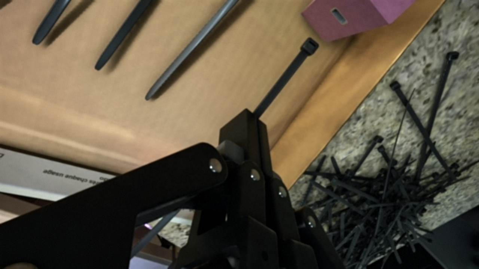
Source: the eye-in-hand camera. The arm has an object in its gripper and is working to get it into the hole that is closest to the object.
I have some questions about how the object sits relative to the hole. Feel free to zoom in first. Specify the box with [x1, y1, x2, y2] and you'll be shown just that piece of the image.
[230, 0, 360, 130]
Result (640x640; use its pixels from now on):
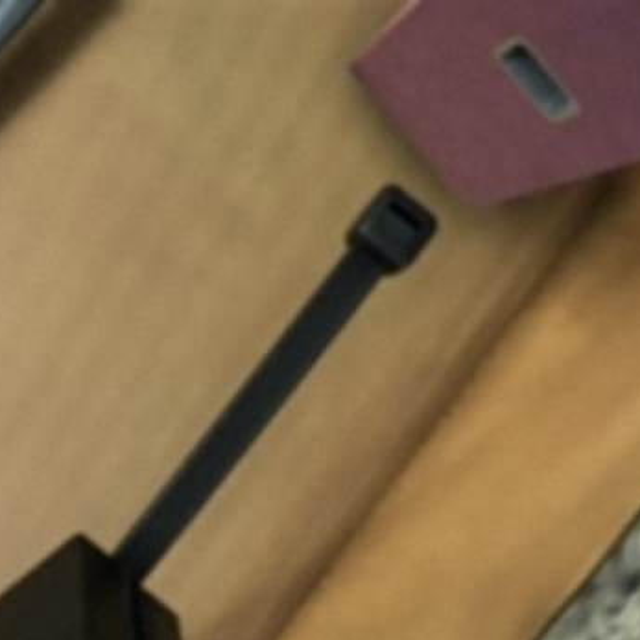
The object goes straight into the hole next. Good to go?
Not yet. Swing the object's tail end 5° left and 4° to the far side, pivoting on its leading end. Roll it 4° clockwise, as seen from its tail end. Shift the object 1.6 mm to the far side. Then slide it straight in.
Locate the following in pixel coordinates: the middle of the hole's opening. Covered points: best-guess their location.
[536, 81]
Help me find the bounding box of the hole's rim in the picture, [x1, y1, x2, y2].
[497, 40, 576, 118]
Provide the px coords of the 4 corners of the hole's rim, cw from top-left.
[497, 56], [521, 40], [576, 106], [549, 118]
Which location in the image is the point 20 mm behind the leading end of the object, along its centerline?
[282, 355]
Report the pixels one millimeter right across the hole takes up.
9.8
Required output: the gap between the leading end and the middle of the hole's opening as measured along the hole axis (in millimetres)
16.8
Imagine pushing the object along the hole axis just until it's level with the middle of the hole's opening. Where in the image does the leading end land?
[540, 75]
